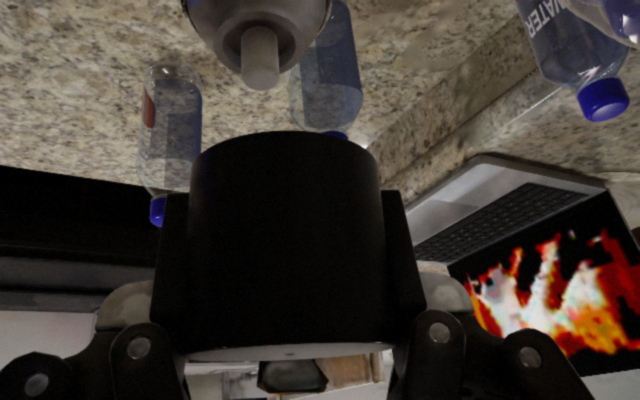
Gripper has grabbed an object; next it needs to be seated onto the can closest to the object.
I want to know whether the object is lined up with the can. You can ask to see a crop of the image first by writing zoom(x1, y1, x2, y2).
zoom(120, 0, 450, 330)
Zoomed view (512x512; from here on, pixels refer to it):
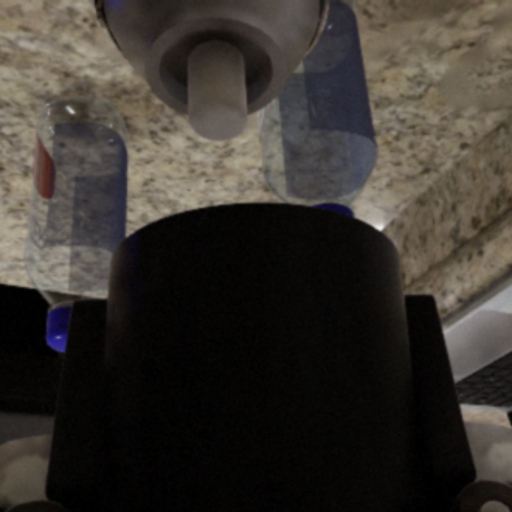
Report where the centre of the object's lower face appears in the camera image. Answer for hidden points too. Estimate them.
[257, 273]
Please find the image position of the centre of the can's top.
[218, 125]
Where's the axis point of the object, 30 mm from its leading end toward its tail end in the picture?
[261, 438]
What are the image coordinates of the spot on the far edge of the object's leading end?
[257, 324]
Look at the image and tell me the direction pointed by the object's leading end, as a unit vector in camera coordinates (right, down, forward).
[-0.05, -0.93, 0.37]
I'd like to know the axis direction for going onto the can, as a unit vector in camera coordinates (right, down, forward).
[-0.09, -0.90, 0.43]
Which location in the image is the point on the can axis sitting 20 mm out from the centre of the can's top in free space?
[222, 207]
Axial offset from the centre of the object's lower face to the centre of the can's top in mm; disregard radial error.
36.6 mm
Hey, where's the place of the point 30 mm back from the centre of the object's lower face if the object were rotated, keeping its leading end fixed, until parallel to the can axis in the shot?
[267, 435]
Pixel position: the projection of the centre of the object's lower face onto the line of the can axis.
[225, 283]
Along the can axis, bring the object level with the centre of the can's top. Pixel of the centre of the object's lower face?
[246, 114]
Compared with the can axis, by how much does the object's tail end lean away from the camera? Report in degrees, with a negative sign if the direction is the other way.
3.8
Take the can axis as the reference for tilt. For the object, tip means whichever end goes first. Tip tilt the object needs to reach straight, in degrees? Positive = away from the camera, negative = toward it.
+3.8°
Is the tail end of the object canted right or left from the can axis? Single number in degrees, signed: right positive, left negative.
-1.8
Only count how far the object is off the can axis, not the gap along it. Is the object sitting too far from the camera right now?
No
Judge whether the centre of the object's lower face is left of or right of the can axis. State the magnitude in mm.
Right, 5.8 mm
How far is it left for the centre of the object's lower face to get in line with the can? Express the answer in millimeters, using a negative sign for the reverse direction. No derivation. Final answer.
5.8
